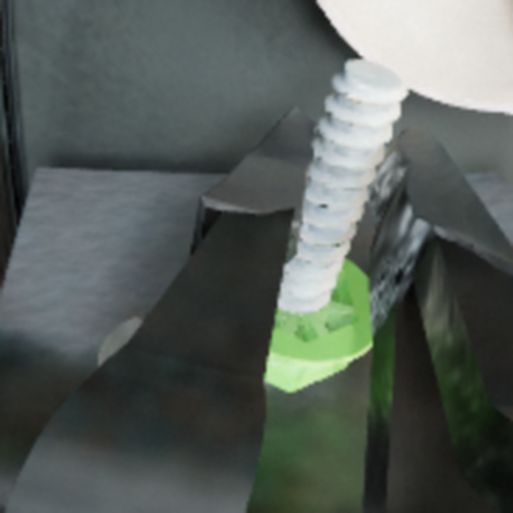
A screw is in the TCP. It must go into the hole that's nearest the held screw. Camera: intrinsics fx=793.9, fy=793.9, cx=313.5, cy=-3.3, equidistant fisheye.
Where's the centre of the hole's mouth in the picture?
(184, 360)

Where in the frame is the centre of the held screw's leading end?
(280, 340)

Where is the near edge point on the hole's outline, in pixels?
(177, 419)

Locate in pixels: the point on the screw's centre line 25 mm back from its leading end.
(314, 244)

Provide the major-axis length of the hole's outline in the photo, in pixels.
172

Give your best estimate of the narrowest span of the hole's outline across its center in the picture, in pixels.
110

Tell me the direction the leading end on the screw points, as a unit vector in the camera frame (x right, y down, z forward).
[-0.26, 0.90, 0.35]

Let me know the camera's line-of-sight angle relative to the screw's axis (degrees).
45.0

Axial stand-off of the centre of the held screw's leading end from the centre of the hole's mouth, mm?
11.3 mm

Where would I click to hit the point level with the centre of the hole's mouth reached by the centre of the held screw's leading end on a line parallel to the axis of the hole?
(276, 381)

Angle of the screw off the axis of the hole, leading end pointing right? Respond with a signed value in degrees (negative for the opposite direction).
-9.2

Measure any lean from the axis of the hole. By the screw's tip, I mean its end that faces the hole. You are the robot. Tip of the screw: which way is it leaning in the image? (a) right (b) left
b

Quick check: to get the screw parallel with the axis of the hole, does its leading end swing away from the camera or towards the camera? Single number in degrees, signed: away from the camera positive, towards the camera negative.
-6.9

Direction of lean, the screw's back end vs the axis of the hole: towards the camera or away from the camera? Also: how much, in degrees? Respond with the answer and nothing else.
6.9° towards

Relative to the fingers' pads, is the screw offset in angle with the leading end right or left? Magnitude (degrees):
1.4° right

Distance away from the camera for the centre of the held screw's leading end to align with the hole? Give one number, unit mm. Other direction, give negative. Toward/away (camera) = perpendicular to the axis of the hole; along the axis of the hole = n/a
+4.8

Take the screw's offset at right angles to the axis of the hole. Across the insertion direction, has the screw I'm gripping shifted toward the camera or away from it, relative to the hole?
It has shifted toward the camera.

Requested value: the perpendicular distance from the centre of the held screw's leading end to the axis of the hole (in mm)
19.1
